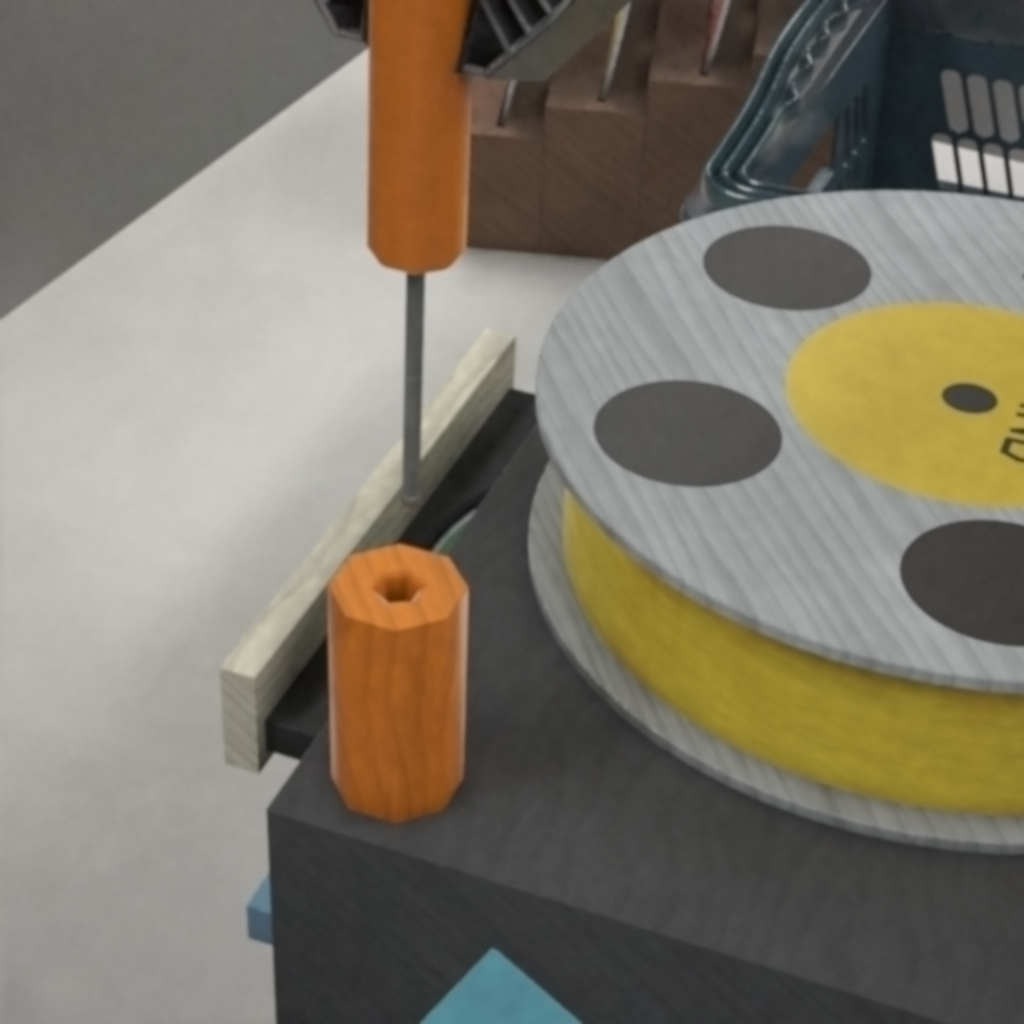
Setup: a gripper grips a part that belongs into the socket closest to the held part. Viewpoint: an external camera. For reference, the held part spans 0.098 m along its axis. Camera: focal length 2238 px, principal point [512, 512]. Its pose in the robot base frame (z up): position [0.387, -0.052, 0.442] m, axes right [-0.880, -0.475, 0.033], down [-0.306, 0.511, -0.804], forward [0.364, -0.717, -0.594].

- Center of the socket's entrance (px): [397, 585]
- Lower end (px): [410, 506]
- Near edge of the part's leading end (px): [410, 512]
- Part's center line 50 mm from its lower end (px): [416, 242]
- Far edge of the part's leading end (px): [410, 499]
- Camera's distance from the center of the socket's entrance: 37.9 cm
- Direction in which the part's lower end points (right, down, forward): [-0.05, 0.81, 0.59]
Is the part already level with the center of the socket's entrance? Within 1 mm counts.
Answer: No
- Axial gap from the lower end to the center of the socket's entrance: 14.6 mm
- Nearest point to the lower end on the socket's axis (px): [398, 516]
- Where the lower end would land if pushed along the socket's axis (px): [409, 575]
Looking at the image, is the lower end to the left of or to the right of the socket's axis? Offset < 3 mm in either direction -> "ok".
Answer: ok
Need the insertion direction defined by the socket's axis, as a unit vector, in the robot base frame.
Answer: [0.00, 0.00, -1.00]
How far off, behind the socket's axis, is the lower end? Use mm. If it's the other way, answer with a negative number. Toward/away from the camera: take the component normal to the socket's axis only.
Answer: 2.9
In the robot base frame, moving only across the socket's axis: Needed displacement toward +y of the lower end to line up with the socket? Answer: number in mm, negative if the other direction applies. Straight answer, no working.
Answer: 3.5
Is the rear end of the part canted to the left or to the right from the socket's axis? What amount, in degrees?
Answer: Right, 0.7 degrees
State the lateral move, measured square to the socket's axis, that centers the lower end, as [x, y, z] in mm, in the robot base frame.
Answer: [0.3, 3.5, 0.0]
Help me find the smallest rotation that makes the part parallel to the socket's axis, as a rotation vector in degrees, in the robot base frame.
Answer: [-1, 0, 0]
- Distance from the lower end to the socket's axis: 3.6 mm
